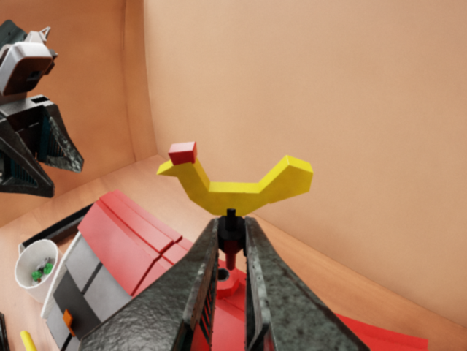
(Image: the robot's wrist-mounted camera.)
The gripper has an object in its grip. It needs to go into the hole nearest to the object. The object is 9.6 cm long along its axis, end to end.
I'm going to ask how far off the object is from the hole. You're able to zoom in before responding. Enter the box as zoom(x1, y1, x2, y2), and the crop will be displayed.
zoom(170, 200, 270, 300)
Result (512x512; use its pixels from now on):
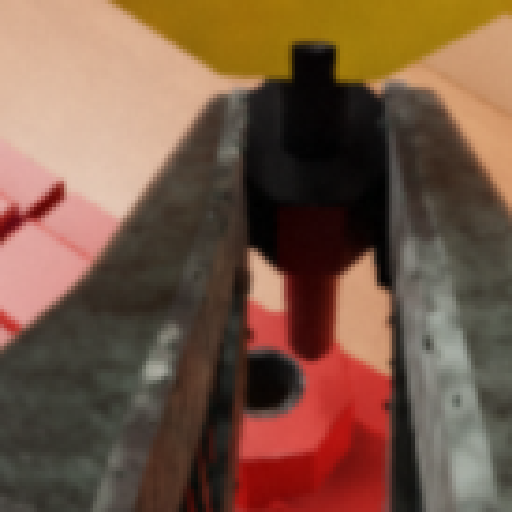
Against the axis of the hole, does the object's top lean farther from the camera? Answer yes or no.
No
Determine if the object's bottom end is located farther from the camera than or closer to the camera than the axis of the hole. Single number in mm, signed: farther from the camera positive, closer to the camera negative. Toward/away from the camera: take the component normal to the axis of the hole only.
2.0
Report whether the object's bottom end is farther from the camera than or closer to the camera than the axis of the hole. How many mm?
Farther, 2.0 mm
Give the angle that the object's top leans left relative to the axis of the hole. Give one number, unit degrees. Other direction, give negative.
0
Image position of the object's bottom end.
(310, 354)
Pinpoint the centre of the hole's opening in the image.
(263, 382)
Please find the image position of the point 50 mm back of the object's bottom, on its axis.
(312, 156)
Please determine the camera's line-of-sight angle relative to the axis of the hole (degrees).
30 degrees
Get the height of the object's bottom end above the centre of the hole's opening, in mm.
3.7 mm
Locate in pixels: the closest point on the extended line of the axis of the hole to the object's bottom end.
(262, 368)
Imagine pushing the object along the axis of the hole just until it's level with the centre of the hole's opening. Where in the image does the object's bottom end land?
(310, 368)
